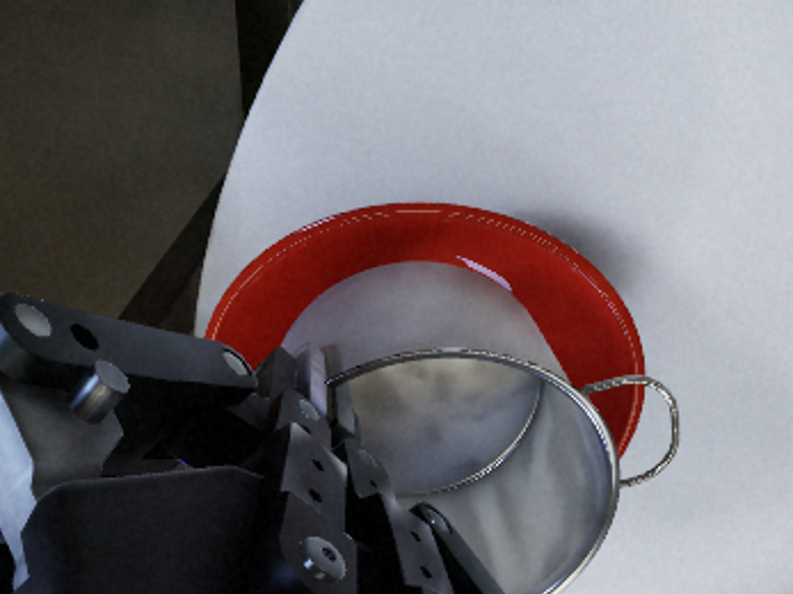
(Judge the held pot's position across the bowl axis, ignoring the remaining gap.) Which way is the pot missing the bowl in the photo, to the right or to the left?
It's missing it to the left.
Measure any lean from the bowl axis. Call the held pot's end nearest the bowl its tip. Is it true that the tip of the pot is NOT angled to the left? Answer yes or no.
no
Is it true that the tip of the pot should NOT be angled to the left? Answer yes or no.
yes
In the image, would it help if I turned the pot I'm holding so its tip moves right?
Yes
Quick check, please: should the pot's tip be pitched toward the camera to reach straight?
Yes
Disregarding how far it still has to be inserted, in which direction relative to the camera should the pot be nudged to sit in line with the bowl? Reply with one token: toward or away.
away
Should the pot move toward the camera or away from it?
away
